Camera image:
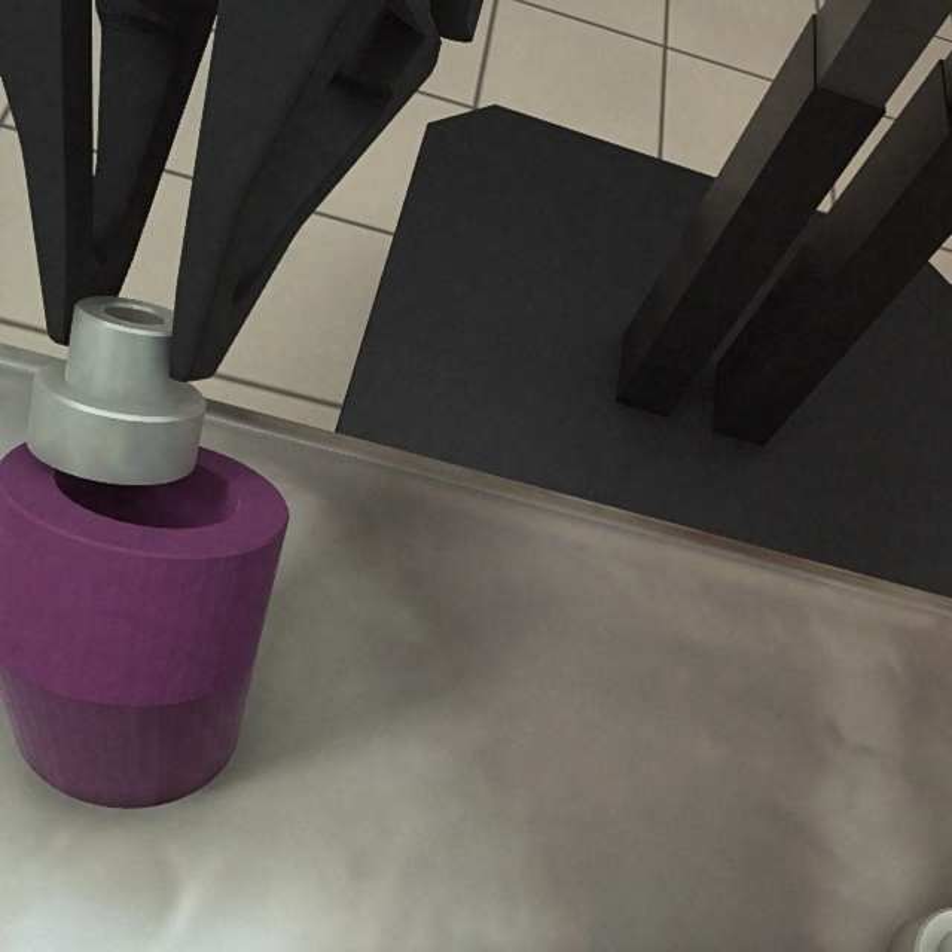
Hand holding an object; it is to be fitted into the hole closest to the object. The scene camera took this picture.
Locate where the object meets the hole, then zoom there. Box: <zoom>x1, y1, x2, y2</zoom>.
<zoom>0, 270, 410, 680</zoom>
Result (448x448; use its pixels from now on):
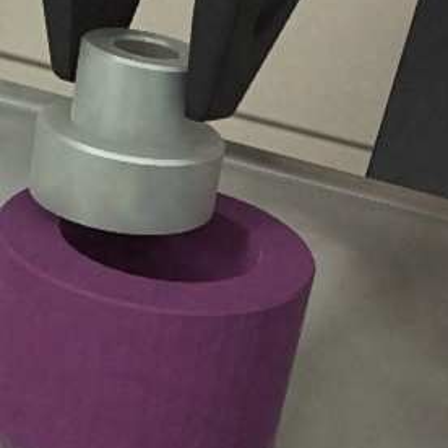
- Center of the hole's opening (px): (163, 236)
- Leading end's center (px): (123, 196)
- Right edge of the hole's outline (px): (262, 252)
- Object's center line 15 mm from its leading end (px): (137, 111)
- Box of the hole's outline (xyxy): [58, 195, 261, 282]
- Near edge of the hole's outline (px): (157, 280)
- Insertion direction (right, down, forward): [-0.27, 0.90, 0.34]
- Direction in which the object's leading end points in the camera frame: [-0.26, 0.90, 0.34]
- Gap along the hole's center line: 2.0 mm
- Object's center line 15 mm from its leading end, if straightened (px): (138, 112)
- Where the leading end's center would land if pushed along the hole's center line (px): (121, 207)
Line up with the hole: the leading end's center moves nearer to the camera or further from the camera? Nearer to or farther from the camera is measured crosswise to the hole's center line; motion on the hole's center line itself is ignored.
Nearer
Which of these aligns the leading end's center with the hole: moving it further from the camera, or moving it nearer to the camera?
Nearer
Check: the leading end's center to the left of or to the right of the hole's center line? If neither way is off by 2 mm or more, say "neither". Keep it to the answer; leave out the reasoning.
Left
